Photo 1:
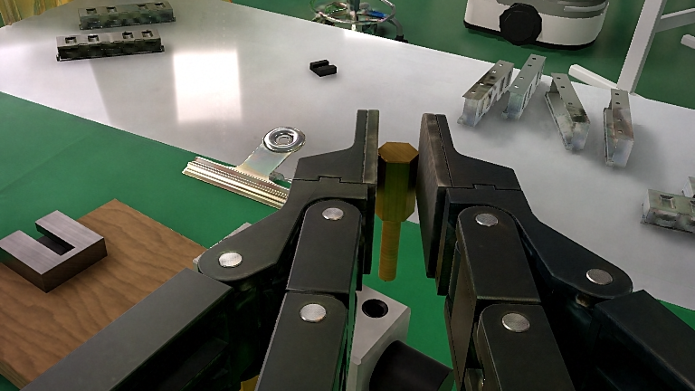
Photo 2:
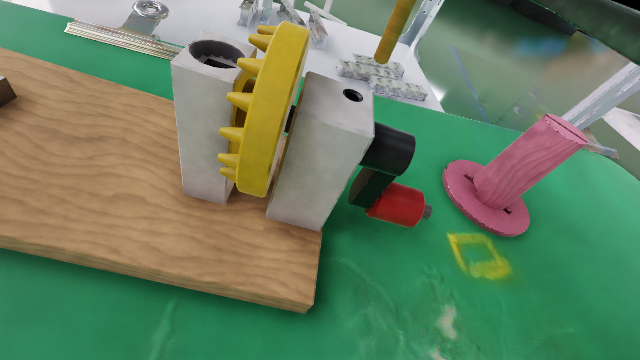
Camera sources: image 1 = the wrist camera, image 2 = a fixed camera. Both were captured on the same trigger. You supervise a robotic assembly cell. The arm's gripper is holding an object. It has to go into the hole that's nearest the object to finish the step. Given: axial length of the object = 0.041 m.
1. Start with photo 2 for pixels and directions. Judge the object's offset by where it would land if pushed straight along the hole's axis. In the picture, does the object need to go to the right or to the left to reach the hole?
It needs to go to the left.
